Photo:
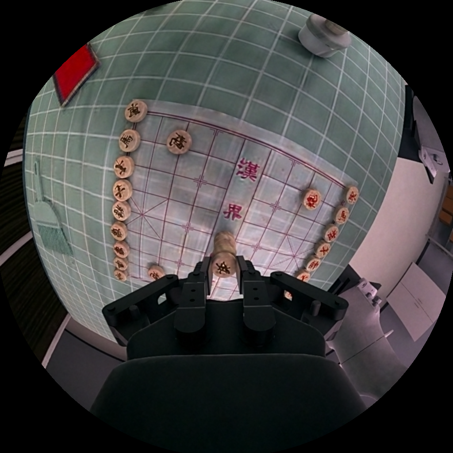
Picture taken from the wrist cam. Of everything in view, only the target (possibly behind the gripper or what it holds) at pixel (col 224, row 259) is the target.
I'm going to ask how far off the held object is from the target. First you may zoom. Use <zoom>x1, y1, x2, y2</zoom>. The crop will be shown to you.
<zoom>180, 210, 280, 310</zoom>
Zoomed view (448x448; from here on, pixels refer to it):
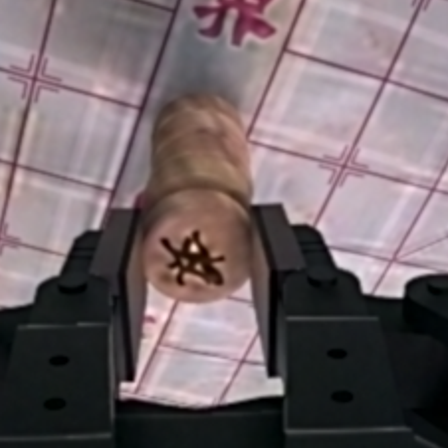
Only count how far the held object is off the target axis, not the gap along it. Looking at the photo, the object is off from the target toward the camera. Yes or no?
No
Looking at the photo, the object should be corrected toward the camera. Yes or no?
Yes
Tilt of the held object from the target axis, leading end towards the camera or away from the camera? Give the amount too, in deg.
7.5° away
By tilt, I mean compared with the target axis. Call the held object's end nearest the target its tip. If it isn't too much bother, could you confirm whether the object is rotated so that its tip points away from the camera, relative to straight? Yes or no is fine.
Yes
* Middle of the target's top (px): [197, 222]
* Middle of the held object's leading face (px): [197, 235]
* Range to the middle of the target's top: 16.0 cm
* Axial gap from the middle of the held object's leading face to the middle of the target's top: 2.1 mm
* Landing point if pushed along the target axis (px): [197, 229]
